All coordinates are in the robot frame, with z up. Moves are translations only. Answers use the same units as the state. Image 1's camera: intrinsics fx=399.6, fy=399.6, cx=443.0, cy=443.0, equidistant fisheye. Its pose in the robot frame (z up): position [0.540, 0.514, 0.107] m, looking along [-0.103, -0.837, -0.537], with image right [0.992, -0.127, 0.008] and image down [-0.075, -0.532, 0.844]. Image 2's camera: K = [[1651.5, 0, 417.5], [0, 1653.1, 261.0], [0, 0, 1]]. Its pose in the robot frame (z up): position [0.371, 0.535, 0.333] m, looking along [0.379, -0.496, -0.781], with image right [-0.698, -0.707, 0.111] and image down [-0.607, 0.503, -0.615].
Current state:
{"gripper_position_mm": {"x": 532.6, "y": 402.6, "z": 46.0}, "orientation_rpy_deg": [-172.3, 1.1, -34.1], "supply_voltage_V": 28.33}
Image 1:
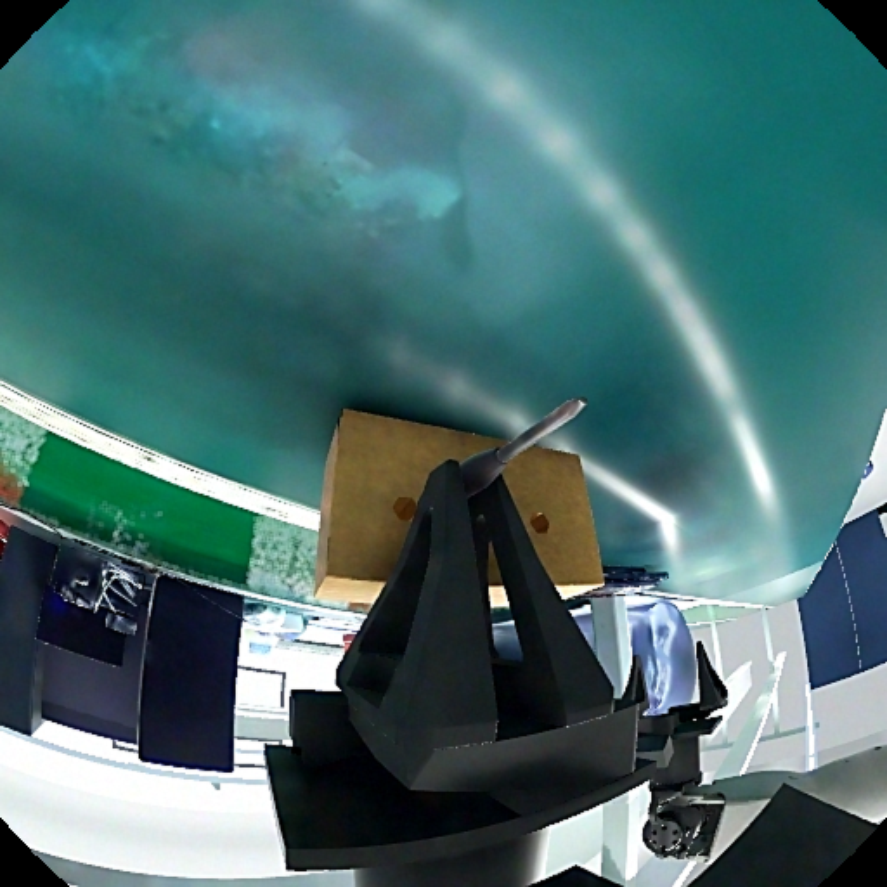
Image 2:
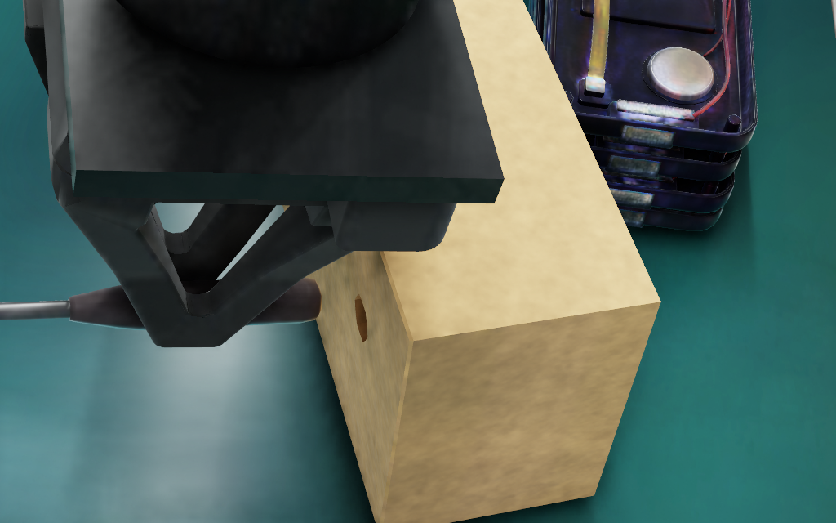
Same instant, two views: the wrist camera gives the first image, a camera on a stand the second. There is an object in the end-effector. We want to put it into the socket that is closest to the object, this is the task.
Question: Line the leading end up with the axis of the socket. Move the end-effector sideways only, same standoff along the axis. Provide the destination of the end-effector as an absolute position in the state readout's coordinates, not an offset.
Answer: {"x": 527.4, "y": 405.5, "z": 45.3}

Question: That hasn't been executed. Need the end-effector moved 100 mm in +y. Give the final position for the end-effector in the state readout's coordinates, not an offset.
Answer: {"x": 532.6, "y": 502.6, "z": 46.0}
